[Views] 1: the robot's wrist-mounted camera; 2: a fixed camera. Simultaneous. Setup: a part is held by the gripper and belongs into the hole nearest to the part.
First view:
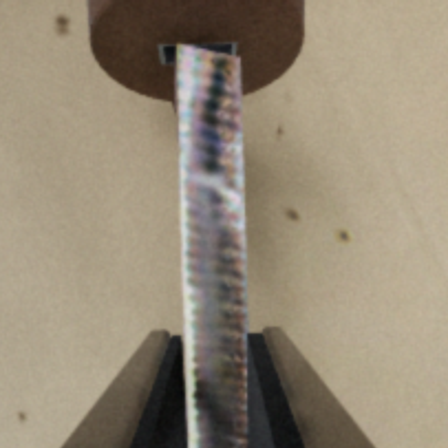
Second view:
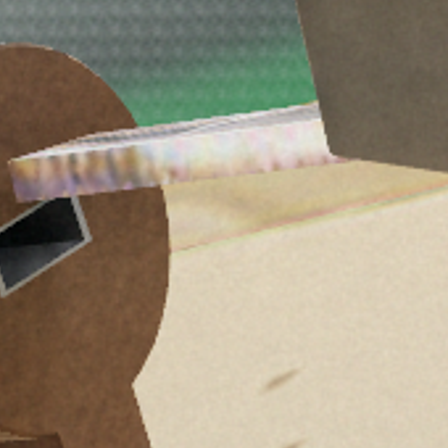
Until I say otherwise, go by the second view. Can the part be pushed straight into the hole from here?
Not yet. Twist the part 10 degrees anticlockwise, as seen from its rear end. Move the part 7.4 mm toward the bottom of the picture and 0.8 mm away from the viewer. Then guide it straight in.
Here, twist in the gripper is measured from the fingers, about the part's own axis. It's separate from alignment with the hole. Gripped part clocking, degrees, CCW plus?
-12°
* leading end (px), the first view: [206, 53]
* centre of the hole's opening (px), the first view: [197, 54]
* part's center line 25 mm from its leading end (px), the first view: [210, 193]
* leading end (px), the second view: [49, 169]
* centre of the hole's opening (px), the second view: [37, 239]
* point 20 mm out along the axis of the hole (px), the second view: [173, 226]
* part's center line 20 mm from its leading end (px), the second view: [184, 151]
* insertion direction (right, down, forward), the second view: [-0.72, 0.08, 0.69]
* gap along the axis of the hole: 3.7 mm
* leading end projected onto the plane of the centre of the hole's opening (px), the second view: [25, 171]
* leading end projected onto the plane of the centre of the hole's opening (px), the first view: [206, 31]
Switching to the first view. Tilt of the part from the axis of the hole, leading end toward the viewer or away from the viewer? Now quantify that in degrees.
1 degree away
